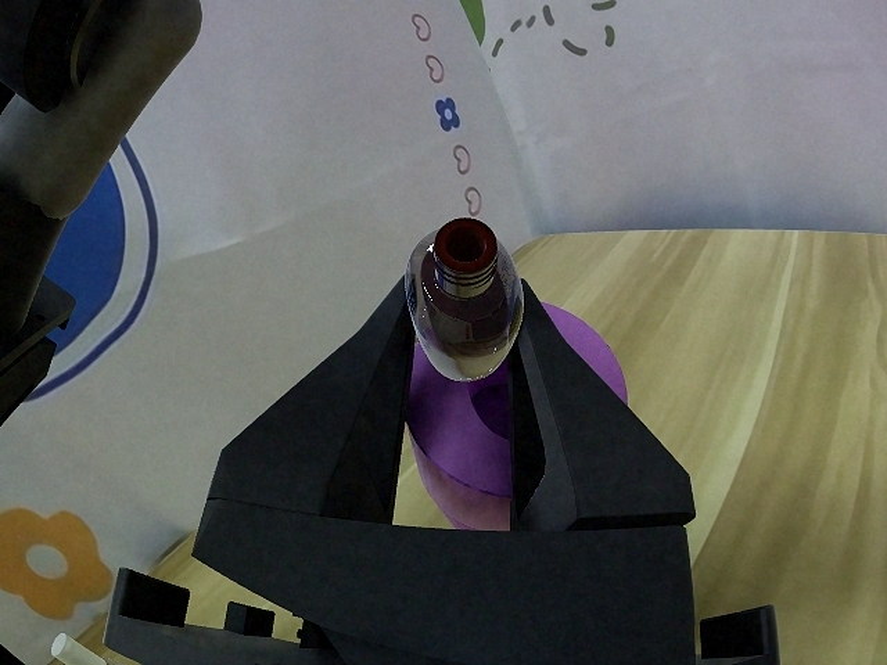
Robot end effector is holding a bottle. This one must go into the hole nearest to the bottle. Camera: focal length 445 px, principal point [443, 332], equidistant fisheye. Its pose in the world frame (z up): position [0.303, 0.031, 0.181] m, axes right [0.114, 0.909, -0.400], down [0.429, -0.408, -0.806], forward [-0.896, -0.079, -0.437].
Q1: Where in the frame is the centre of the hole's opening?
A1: [517, 384]
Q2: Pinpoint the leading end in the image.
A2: [462, 330]
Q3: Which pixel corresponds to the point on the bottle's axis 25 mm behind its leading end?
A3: [463, 298]
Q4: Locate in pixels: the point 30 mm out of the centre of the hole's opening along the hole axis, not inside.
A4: [531, 323]
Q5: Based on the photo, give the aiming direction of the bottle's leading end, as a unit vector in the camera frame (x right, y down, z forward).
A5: [0.03, 0.31, 0.95]
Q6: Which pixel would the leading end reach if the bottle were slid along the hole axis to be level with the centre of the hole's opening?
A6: [462, 343]
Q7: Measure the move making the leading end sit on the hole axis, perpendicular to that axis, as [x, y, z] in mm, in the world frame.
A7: [15.1, 10.4, -11.9]
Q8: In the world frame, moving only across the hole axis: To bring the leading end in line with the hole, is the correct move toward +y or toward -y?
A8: +y
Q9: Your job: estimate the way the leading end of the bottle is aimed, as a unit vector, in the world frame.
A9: [-0.72, -0.18, -0.67]
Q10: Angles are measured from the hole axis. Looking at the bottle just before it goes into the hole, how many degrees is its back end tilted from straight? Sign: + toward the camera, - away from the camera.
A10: +18°
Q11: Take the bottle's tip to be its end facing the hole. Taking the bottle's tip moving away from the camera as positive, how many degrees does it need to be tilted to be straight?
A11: -18°
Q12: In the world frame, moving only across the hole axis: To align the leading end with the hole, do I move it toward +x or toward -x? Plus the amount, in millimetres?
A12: 15.1 mm +x
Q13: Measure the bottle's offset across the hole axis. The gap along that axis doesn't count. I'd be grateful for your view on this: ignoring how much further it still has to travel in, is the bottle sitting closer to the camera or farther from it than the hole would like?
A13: farther
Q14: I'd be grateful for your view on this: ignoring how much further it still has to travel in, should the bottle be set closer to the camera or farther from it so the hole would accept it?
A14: closer
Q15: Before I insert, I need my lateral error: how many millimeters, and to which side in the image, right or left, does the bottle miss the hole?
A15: 17.9 mm, left
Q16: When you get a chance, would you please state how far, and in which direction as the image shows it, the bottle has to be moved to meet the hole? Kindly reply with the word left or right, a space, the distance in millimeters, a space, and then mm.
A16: right 17.9 mm
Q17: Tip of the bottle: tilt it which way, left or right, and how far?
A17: 3° to the right
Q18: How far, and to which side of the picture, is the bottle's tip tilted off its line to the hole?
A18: 3° to the left
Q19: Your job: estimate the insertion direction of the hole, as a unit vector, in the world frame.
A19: [-0.47, -0.28, -0.84]
